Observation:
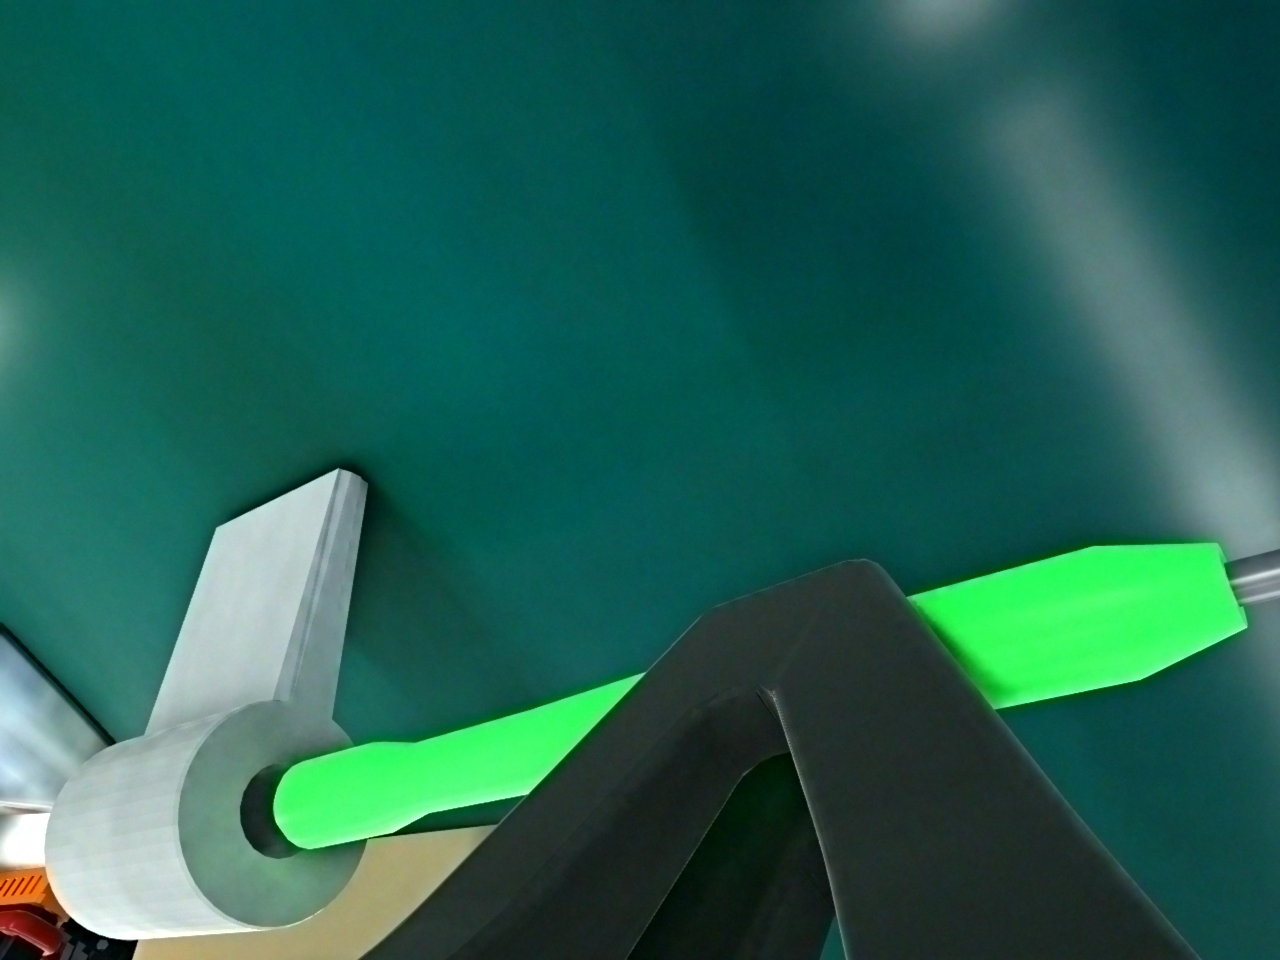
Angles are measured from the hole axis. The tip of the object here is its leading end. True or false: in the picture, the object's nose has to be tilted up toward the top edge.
True

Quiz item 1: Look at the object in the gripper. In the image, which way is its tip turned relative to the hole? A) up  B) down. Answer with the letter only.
B

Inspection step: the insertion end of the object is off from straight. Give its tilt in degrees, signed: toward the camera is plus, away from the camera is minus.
4.1°

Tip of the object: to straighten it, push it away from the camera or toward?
Away
